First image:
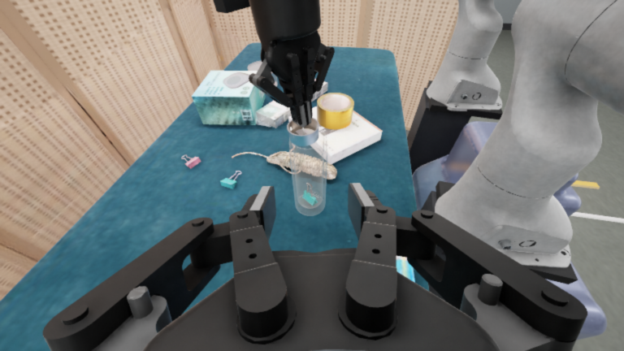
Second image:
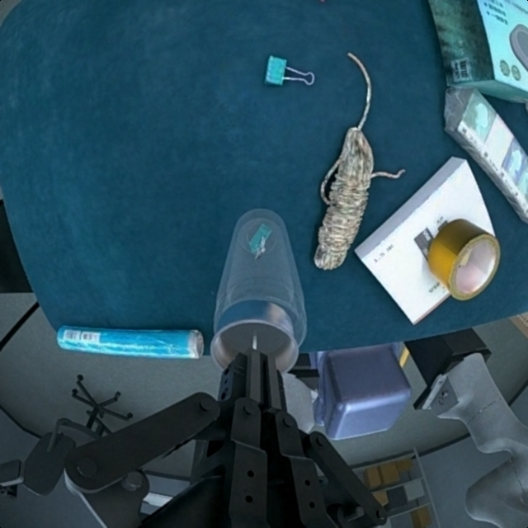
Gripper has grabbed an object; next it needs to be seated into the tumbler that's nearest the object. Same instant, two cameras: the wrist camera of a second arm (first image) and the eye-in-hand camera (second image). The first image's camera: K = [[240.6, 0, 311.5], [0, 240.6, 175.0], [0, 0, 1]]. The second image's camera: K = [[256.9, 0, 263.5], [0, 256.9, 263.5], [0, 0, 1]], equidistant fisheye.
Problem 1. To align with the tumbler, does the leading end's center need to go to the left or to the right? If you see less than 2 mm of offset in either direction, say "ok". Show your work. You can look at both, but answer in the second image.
Leading end at (255, 330), tumbler at (260, 333)
Gap along the axis ≈ 2.8 mm
Pushed straight in, it lands at (255, 327)
Its miss has a component of 5.0 px to the left
Scale that way ≈ 1.54 px/mm
Offset = 5.0 / 1.54 = 3.2 mm
Final answer: right
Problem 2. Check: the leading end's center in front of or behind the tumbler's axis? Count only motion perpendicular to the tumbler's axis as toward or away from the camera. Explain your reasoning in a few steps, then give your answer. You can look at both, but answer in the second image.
The second image: leading end at (255, 330), tumbler at (260, 333)
The first image: leading end at (304, 136), tumbler at (307, 137)
Let g be the gap along the axis, d the offset away from the second image's camera, and s the offset to the right in the second image
s ≈ -3.2 mm
In the second image it looks -2.0 mm out along the axis: 0.69 g + 0.73 d + 0.01 s = -2.0
In the first image it looks 1.1 mm out along the axis: 0.79 g - 0.16 d + 0.6 s = 1.1
Solving: g = 2.8 mm, d = -5.3 mm
Final answer: in front
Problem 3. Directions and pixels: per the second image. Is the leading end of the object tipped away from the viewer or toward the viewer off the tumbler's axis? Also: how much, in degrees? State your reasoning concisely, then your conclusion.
If it were straight, the object would be seen about 43° from end-on
It's seen about 40° from end-on
Its back end leans 43 - 40 = 3° toward the viewer, so its leading end points away from the viewer
Final answer: 3 degrees away
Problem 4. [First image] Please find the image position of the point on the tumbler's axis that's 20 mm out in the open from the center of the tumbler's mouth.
(307, 127)
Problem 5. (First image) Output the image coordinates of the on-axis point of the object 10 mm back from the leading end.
(303, 131)
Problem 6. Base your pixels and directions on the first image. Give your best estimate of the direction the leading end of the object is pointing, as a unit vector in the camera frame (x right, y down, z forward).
[0.07, 0.68, 0.73]
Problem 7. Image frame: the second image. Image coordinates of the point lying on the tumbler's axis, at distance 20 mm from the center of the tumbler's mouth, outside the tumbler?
(260, 356)
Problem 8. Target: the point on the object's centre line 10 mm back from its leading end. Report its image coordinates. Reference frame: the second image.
(254, 341)
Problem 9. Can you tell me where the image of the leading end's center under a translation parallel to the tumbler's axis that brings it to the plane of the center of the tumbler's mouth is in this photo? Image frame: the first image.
(304, 138)
